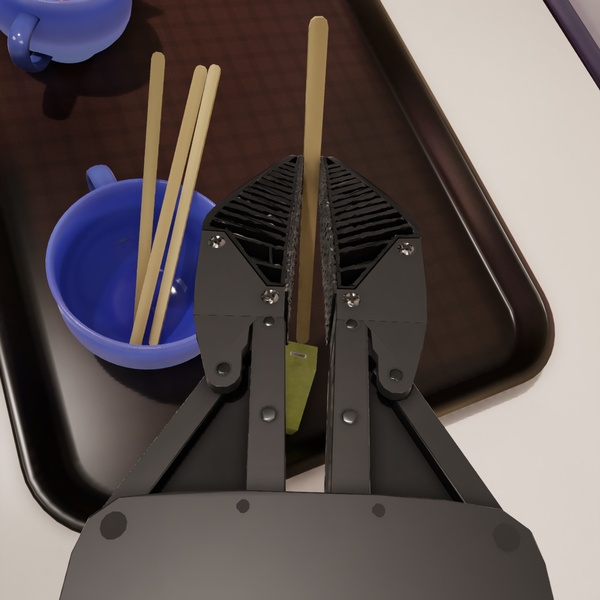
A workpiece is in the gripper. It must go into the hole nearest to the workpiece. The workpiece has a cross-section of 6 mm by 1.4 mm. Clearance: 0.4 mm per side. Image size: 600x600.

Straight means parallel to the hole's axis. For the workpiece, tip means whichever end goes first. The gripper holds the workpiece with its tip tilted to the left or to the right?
The tip is tilted to the right.
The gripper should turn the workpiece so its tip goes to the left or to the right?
So the tip goes to the left.
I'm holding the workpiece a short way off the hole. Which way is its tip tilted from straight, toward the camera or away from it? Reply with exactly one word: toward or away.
away
